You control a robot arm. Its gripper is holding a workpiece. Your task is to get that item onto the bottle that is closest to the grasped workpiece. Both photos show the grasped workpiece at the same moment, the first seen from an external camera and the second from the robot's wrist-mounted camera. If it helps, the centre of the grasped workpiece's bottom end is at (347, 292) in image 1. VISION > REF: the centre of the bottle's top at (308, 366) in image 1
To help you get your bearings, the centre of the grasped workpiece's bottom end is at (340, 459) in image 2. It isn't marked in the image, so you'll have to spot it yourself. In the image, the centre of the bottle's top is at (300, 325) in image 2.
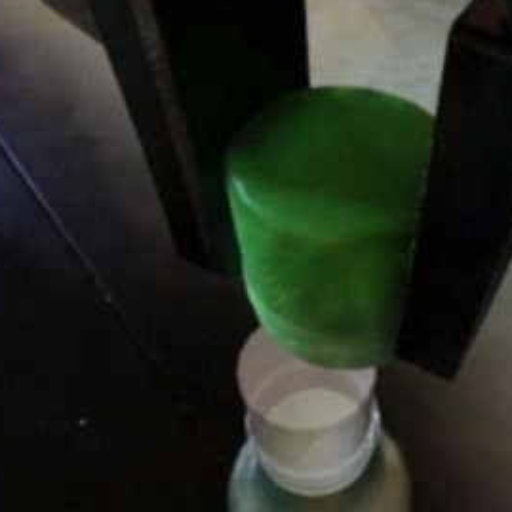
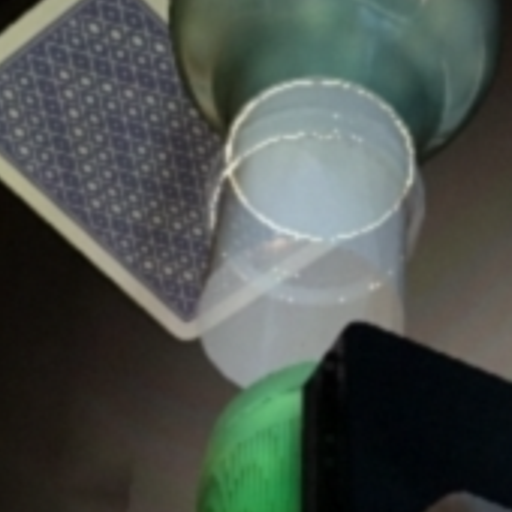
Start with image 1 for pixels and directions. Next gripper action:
Swing the workpiece's back end 3 degrees toward the camera, pivoting on its leading end. Shift the workpiece 6 mm left and 4 mm toward the camera. Then push it straight on.
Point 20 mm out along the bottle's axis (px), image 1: (299, 287)
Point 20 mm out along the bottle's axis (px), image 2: (283, 468)
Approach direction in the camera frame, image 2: [0.01, -0.52, 0.85]
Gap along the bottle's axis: 13 mm
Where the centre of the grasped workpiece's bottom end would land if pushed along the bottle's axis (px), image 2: (346, 372)
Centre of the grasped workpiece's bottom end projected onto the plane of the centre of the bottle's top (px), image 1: (346, 339)
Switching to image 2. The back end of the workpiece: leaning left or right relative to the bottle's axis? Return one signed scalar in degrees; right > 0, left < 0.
3
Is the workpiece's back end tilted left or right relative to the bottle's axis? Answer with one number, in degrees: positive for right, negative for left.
3
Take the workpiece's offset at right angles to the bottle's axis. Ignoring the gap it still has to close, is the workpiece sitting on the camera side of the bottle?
No
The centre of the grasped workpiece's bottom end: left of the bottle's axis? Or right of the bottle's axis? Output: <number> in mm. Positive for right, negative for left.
5
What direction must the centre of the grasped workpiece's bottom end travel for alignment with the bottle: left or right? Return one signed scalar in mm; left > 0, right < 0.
5
